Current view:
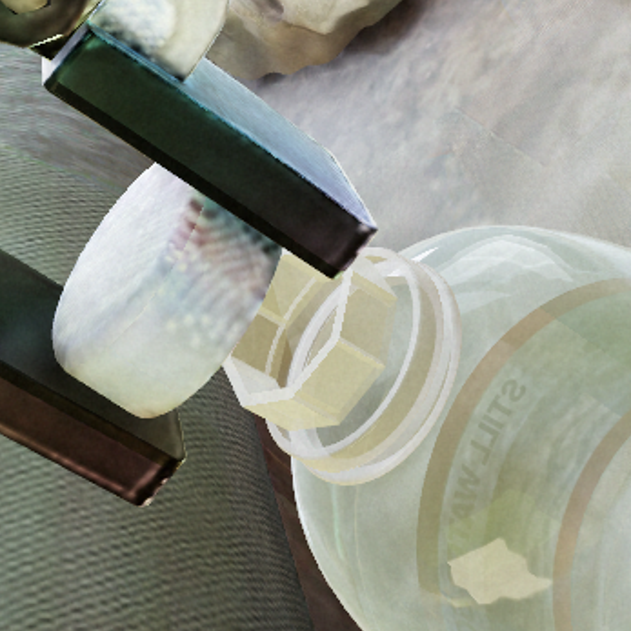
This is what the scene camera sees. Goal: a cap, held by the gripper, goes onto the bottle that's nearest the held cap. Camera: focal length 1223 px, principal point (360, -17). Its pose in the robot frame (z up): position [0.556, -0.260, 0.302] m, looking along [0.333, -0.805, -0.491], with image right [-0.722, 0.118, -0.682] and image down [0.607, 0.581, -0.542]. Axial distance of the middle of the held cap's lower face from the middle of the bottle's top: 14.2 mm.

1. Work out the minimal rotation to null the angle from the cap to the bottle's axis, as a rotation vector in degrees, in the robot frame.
[-9, -3, 0]

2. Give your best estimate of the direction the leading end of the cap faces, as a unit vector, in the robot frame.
[-0.06, 0.16, -0.99]

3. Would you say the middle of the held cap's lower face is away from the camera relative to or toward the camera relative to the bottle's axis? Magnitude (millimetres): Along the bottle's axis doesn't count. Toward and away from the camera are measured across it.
toward, 5 mm

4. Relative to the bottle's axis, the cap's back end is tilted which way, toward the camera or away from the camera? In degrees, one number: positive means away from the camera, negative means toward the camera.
9

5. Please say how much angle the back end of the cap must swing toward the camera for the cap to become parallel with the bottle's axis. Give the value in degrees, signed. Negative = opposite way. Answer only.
9

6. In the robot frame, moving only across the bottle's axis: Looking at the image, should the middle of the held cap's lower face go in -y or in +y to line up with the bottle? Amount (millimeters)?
-y, 6 mm

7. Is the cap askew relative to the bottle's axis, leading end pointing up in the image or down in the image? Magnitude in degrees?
down, 3 deg

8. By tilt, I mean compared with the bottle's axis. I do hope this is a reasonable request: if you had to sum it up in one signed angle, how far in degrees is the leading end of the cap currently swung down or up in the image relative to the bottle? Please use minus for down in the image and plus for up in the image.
-3°
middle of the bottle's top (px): (285, 317)
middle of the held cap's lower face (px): (205, 299)
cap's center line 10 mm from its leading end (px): (130, 251)
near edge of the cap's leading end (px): (251, 325)
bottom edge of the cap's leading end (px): (133, 414)
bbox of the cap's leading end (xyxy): [125, 191, 287, 419]
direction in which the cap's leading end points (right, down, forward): [0.73, 0.59, 0.34]
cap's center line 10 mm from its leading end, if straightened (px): (132, 259)
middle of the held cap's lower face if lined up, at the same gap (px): (194, 265)
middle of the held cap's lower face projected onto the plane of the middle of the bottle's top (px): (299, 352)
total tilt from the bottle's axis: 10 deg
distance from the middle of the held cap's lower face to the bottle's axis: 6 mm
